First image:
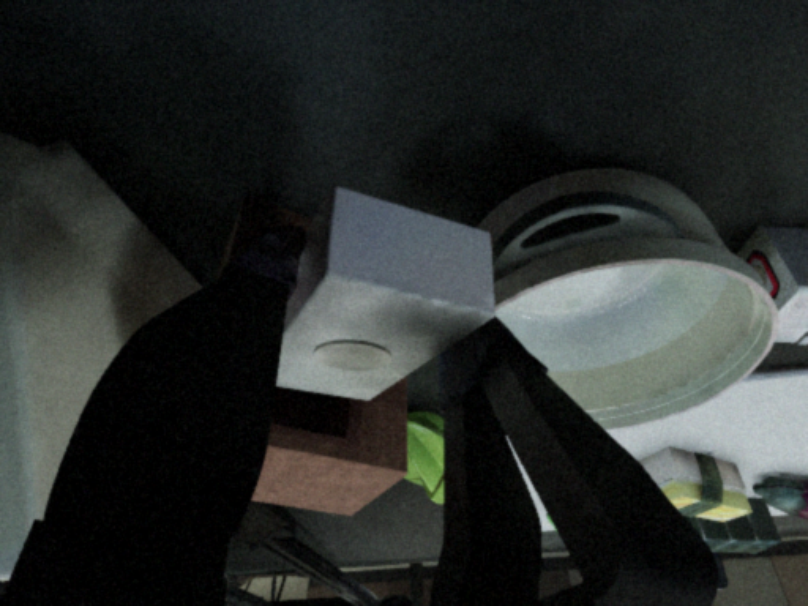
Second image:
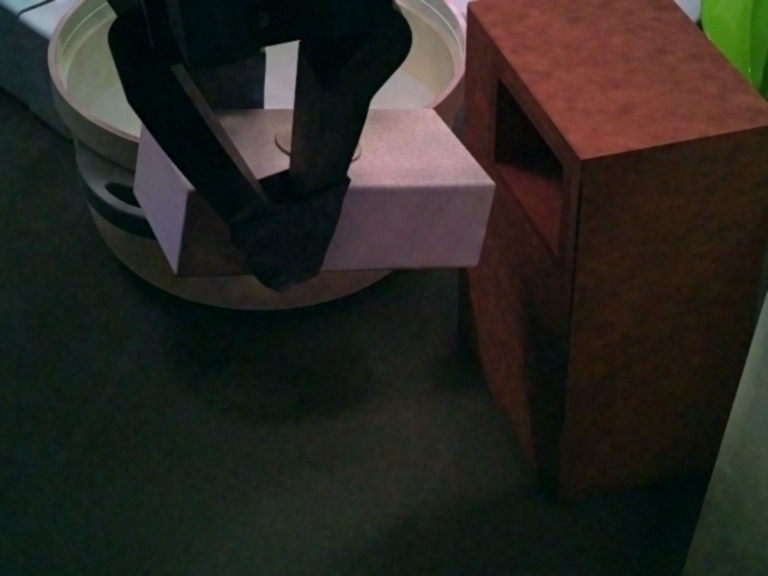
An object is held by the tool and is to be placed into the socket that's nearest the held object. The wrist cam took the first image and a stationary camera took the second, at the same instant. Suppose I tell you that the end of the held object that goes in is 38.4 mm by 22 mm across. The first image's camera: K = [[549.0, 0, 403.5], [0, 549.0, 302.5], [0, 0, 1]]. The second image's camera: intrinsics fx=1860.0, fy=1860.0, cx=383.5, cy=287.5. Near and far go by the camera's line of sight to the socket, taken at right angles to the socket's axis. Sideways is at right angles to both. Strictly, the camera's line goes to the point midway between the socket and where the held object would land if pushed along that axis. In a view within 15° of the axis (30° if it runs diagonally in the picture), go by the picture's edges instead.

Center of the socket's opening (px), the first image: x=291, y=391
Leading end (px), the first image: x=314, y=358
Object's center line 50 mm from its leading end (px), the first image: x=376, y=293
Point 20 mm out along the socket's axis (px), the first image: x=313, y=362
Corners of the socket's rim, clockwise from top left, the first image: x=236, y=344, x=351, y=374, x=347, y=439, x=221, y=412
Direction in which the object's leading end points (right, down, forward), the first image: [-0.43, 0.39, 0.81]
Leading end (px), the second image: x=456, y=186
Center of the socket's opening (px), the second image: x=527, y=164
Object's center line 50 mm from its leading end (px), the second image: x=253, y=189
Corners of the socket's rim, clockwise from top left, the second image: x=497, y=75, x=563, y=166, x=557, y=256, x=493, y=161
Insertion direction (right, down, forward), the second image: [0.95, -0.19, 0.25]
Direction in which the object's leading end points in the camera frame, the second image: [0.92, -0.04, 0.39]
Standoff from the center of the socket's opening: 17.1 mm
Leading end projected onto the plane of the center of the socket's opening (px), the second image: x=524, y=173
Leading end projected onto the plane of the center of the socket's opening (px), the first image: x=296, y=383
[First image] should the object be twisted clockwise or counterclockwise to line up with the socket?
clockwise
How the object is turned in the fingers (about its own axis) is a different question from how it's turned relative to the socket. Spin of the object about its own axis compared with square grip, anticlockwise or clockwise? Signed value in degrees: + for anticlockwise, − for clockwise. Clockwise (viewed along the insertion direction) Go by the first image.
7
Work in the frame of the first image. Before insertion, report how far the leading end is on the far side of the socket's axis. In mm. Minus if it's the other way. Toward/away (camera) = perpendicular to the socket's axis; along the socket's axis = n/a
3.7
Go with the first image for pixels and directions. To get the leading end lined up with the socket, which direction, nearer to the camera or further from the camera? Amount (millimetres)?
Nearer, 3.7 mm
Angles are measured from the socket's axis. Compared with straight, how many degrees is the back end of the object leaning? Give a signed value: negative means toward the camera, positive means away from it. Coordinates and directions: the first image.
-12°
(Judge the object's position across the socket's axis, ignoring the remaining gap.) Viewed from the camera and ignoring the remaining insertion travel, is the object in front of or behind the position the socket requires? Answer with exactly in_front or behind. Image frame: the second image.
behind
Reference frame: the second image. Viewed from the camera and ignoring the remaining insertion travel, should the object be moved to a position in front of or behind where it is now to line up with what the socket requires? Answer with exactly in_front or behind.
in_front
